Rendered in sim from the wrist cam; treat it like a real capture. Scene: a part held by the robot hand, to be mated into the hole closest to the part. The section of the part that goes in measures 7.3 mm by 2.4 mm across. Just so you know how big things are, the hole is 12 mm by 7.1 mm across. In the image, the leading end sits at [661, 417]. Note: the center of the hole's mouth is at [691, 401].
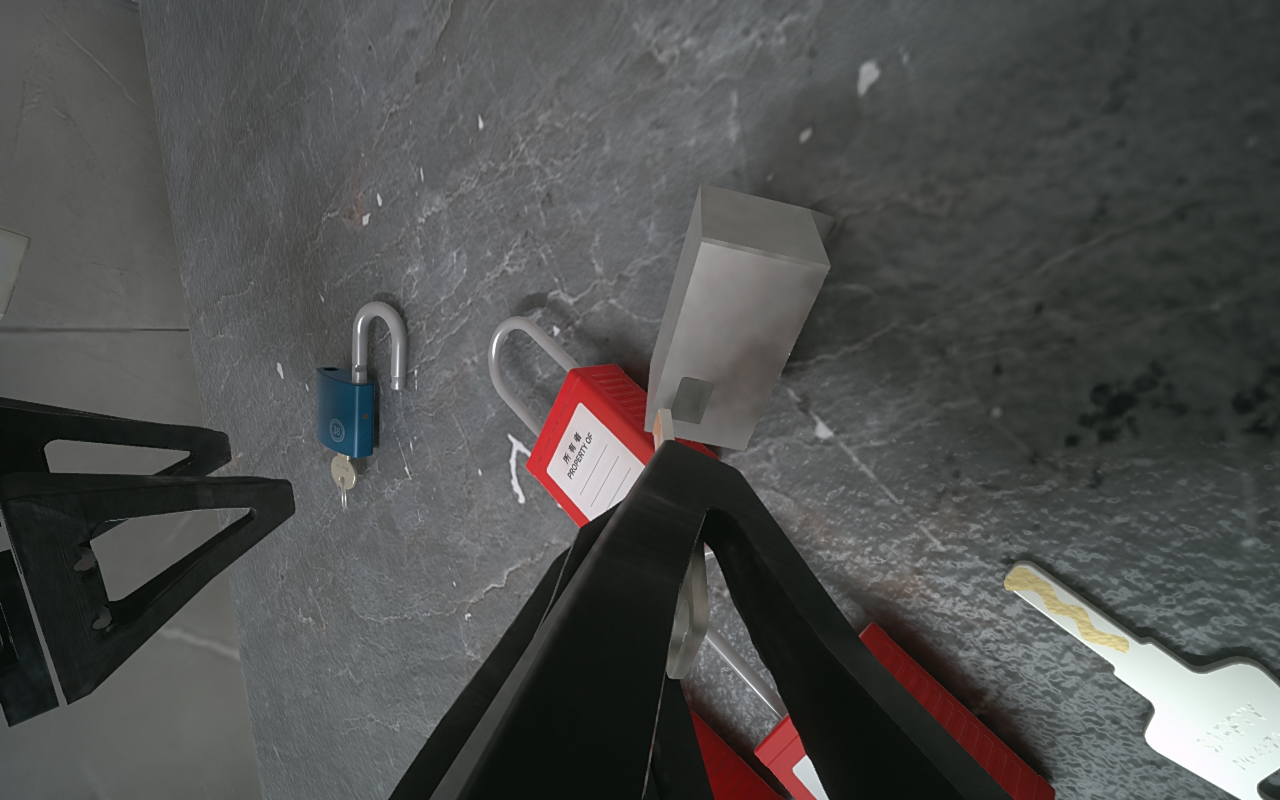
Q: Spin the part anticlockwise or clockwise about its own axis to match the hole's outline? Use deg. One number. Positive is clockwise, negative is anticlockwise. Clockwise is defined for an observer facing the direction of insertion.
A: 1.0
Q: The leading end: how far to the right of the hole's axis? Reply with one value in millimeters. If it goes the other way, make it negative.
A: -6.2
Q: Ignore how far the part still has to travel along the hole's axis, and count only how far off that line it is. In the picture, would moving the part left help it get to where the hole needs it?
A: No
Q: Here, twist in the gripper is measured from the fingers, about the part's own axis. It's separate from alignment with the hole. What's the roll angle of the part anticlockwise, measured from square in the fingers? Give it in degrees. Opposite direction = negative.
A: 18.8
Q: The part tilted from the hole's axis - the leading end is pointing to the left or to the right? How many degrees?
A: left, 6.5°
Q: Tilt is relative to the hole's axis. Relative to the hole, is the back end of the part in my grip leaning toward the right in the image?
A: Yes
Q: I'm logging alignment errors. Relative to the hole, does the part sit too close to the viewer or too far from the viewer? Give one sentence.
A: It sits too far from the viewer.
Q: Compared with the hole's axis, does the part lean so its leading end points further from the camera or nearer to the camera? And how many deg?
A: further, 1.2°
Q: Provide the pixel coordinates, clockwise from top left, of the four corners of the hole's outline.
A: [682, 375], [715, 382], [699, 424], [668, 418]
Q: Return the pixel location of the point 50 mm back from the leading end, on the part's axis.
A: [685, 640]
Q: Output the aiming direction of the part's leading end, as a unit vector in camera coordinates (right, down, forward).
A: [-0.04, -0.63, 0.78]
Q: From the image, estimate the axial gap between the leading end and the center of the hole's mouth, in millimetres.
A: 2.8 mm
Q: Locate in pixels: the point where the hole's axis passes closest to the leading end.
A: [691, 409]
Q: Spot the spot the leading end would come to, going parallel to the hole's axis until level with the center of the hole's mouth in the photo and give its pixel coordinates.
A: [661, 408]
